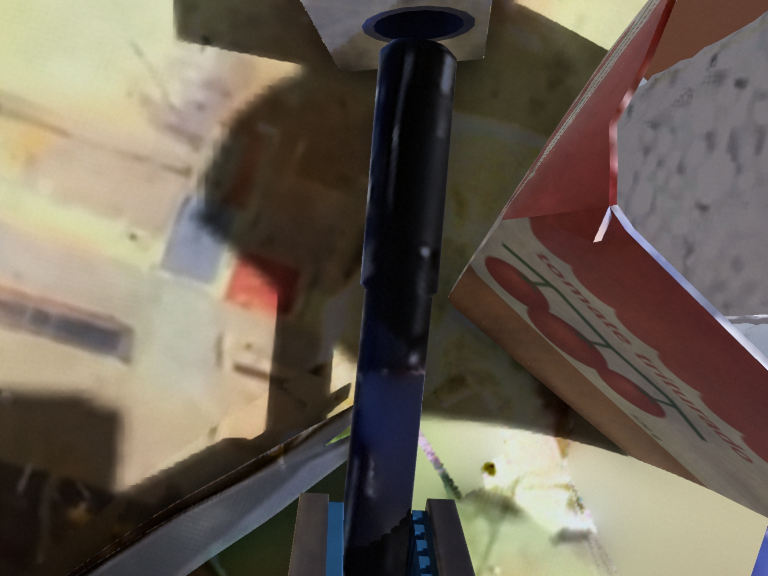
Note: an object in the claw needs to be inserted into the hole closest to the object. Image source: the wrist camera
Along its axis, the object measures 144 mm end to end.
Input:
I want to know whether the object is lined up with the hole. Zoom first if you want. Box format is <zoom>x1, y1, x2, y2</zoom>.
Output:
<zoom>50, 0, 520, 470</zoom>
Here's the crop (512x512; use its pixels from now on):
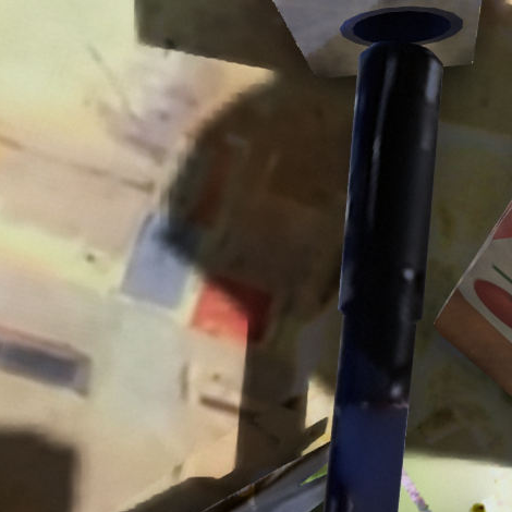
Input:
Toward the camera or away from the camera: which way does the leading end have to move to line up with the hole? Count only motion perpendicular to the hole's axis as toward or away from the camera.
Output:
Away
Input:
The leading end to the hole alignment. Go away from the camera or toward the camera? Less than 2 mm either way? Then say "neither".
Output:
Away
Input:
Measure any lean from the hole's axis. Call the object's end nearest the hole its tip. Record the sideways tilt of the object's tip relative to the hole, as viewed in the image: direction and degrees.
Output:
Right, 8°
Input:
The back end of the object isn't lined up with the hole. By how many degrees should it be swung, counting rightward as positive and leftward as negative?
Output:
+8°
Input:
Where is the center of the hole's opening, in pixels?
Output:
(401,28)
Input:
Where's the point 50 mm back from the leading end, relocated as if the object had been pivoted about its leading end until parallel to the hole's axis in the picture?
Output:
(415,310)
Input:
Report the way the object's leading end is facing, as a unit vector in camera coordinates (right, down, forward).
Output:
[0.09, -1.00, 0.00]
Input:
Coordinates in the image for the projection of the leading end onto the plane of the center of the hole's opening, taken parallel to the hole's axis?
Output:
(399,14)
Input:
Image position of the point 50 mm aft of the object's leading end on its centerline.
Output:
(377,309)
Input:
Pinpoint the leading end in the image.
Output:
(401,50)
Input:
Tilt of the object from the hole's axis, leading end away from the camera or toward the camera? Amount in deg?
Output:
Away, 1 deg
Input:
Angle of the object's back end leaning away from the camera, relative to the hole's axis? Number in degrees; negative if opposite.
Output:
-1
